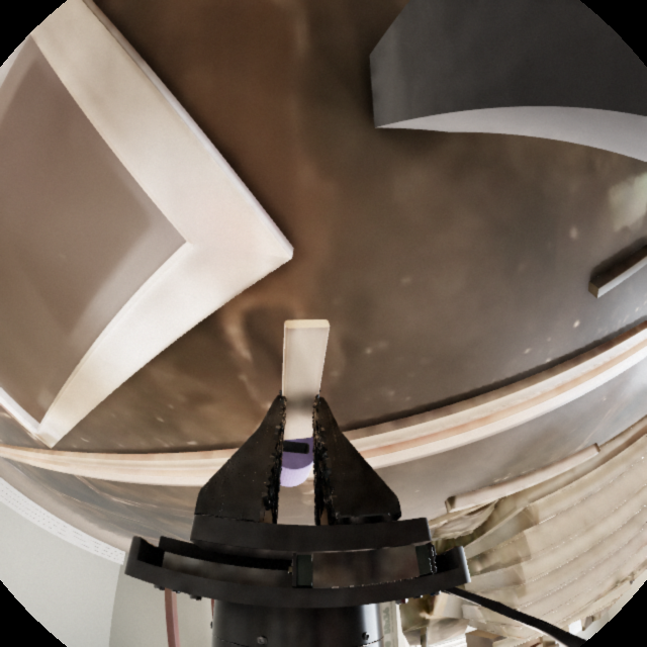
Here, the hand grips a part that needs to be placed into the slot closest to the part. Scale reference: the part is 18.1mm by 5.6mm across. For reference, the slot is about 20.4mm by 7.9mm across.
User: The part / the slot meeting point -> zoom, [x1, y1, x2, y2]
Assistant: [210, 320, 370, 480]
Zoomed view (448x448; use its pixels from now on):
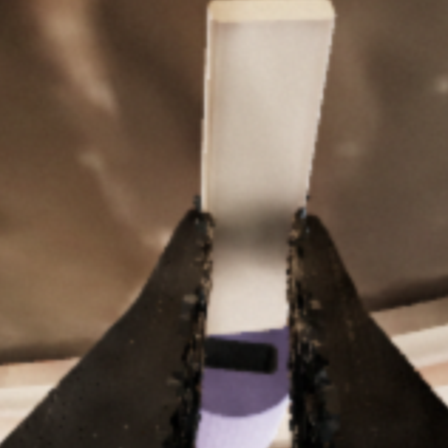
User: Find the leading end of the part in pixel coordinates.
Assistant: (242, 320)
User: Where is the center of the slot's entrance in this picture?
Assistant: (231, 355)
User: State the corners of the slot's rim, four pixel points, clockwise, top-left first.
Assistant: (189, 335), (274, 345), (274, 373), (186, 364)
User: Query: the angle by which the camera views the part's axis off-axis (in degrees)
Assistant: 33
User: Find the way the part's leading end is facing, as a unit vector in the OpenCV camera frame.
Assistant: [-0.12, 0.82, 0.56]
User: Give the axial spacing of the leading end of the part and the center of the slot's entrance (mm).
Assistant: 20
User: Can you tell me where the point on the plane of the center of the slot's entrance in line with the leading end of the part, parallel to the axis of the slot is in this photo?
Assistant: (230, 365)
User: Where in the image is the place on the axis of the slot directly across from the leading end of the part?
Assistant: (243, 310)
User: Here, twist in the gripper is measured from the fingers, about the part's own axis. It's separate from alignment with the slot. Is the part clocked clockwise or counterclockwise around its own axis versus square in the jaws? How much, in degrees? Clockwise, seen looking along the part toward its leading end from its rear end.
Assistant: 11° counterclockwise
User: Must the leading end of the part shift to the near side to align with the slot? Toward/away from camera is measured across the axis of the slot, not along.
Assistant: No
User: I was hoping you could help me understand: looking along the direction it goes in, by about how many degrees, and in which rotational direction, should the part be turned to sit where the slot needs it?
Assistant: 11° clockwise
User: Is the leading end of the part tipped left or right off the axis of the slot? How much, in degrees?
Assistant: 5° right
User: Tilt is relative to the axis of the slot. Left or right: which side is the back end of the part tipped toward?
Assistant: Left
